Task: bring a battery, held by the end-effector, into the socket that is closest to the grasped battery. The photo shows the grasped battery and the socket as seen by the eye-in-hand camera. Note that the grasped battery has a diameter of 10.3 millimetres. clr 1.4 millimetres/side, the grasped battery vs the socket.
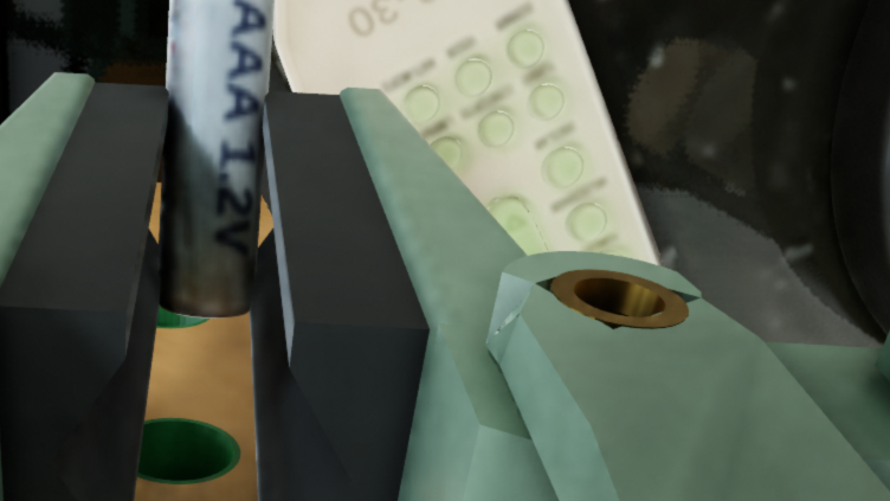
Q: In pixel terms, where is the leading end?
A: (204, 311)
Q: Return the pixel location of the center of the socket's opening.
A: (175, 449)
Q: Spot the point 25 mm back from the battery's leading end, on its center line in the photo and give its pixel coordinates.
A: (218, 64)
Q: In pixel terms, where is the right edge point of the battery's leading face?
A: (253, 313)
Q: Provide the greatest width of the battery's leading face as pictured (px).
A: 98 px
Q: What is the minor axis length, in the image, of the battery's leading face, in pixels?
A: 19 px
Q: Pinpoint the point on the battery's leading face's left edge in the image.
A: (155, 308)
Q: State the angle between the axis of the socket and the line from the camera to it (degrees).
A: 60°
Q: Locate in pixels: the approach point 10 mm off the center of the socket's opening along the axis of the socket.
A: (179, 368)
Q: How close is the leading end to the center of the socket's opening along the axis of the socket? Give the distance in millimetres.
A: 17 mm
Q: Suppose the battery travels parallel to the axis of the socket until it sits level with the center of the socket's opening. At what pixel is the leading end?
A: (196, 448)
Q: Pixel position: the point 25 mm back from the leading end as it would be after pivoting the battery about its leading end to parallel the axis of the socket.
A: (218, 67)
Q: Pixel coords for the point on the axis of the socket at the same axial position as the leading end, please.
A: (181, 311)
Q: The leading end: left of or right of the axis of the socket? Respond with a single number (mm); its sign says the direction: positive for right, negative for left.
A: +2
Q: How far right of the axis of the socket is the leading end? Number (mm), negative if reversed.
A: +2
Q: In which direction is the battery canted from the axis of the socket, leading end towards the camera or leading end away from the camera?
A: Towards
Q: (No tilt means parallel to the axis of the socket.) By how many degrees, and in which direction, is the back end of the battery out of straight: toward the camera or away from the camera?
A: 11°, away from the camera
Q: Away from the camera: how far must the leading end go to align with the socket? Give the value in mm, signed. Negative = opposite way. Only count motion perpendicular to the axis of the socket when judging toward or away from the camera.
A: 0
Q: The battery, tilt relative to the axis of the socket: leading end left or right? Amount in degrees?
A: 0°
